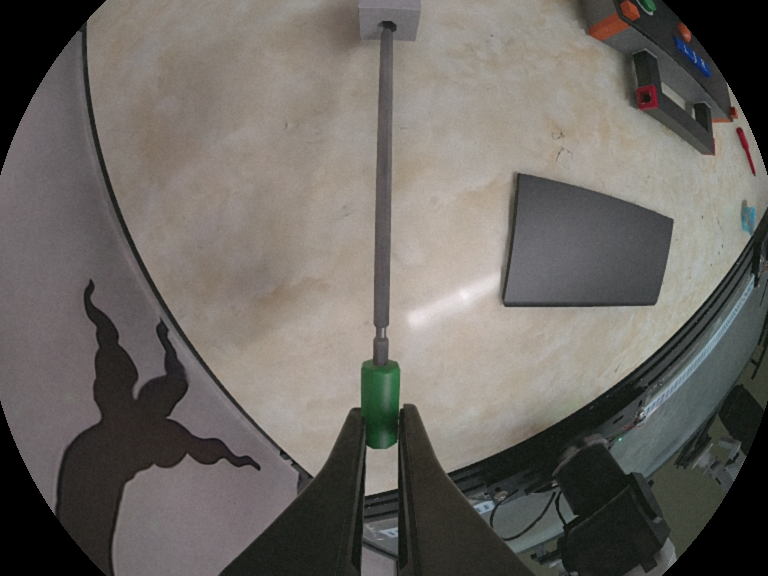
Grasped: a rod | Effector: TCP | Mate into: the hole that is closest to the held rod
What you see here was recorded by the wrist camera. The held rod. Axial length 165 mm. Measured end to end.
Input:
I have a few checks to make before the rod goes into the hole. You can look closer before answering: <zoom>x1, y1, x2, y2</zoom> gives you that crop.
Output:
<zoom>330, 0, 430, 100</zoom>
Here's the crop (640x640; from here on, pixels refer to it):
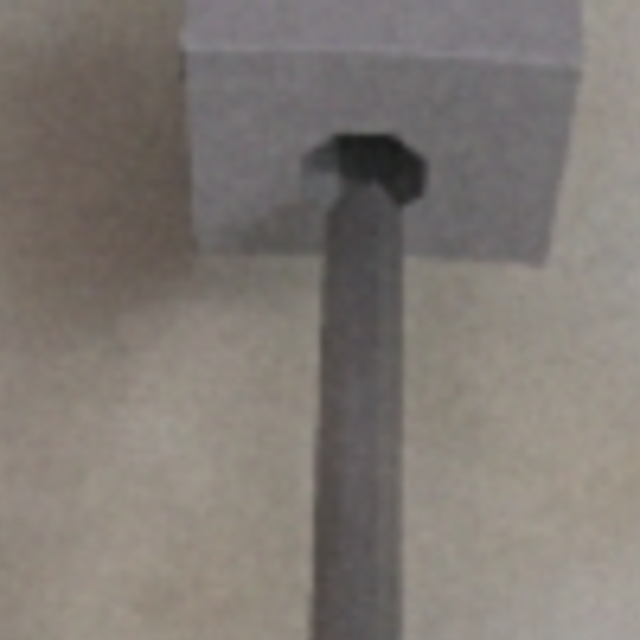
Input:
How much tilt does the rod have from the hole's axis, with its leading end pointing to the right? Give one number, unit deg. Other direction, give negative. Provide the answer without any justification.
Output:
0
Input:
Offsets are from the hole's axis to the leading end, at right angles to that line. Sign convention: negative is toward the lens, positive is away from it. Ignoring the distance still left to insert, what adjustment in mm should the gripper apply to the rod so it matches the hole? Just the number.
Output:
1.8
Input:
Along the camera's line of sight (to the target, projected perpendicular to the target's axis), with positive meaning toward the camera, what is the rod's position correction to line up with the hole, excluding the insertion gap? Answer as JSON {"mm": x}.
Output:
{"mm": -1.8}
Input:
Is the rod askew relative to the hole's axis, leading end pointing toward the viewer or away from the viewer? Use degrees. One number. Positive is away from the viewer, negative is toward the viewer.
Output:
1
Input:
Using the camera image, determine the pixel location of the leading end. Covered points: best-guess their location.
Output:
(364, 189)
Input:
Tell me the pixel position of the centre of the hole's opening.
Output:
(363, 175)
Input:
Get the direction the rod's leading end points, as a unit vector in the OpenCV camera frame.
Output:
[0.02, -1.00, -0.08]
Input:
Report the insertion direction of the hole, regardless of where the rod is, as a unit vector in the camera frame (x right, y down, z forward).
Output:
[0.02, -1.00, -0.09]
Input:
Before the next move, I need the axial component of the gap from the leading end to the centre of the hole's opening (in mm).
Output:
3.6
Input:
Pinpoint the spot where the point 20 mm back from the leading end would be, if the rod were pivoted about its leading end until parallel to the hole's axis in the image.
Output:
(359, 385)
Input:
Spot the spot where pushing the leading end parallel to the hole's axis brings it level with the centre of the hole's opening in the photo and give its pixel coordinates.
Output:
(365, 158)
